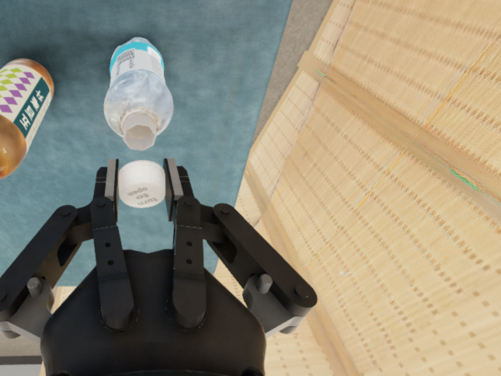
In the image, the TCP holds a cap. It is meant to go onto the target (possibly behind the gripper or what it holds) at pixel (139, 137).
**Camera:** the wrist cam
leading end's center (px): (141, 175)
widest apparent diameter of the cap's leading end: 47 px
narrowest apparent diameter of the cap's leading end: 29 px
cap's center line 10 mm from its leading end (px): (142, 187)
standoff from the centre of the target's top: 36.4 mm
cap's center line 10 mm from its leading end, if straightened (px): (141, 185)
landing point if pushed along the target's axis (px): (140, 143)
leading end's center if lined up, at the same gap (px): (140, 168)
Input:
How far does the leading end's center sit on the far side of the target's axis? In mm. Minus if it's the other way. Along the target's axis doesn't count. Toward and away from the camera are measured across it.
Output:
+5.6
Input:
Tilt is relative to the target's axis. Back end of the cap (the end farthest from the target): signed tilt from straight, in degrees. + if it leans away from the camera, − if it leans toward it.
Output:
10.7°
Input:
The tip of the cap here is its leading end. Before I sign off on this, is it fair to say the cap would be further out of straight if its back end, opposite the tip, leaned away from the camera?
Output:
Yes
